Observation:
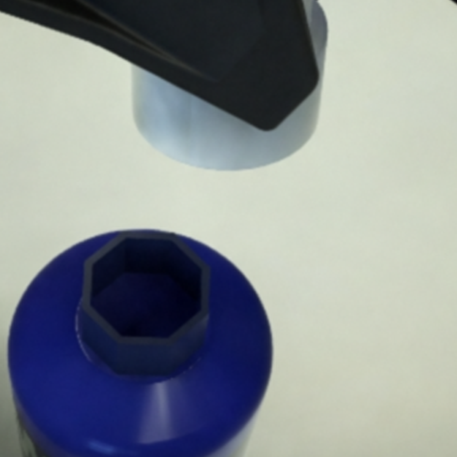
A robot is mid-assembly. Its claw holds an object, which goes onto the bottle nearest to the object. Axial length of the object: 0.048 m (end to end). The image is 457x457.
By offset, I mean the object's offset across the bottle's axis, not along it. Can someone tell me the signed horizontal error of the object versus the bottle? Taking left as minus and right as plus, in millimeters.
+10 mm

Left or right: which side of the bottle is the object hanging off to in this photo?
right

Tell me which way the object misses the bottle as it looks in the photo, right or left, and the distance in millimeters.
Right, 10 millimeters

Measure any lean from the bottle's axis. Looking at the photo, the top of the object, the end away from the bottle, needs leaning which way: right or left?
right

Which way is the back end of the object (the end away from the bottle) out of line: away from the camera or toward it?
Away from the camera

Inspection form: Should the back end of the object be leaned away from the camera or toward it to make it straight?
The back end should be leaned 15.9° toward the camera.

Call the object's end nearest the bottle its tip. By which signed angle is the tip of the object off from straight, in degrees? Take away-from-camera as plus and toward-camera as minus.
-15.9°

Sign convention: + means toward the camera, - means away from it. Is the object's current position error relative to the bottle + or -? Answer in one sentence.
The error is -.
